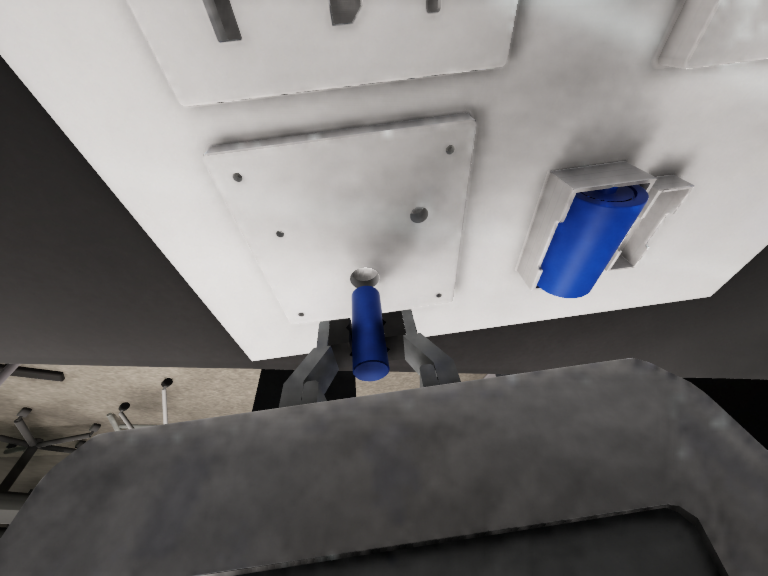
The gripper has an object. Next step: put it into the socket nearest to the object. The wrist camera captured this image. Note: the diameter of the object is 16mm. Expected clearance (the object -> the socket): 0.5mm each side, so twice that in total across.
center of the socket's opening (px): (364, 278)
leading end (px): (365, 295)
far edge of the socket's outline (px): (365, 289)
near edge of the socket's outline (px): (363, 267)
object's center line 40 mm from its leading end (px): (370, 354)
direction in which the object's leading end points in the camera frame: [-0.10, -0.65, 0.75]
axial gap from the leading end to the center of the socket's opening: 12.0 mm
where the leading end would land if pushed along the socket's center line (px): (364, 281)

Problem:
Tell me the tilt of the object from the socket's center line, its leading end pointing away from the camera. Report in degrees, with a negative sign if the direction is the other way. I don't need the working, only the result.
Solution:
+4

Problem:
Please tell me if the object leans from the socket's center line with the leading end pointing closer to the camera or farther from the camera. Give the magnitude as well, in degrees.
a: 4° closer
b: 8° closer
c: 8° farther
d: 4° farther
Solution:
d

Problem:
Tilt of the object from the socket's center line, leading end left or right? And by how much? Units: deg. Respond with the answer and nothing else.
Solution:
0°

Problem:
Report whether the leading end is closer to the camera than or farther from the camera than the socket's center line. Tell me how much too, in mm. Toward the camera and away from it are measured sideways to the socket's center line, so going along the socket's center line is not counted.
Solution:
farther, 2.1 mm

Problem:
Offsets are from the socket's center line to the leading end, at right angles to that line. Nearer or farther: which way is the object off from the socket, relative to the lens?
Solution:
Farther
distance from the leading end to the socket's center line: 2.2 mm
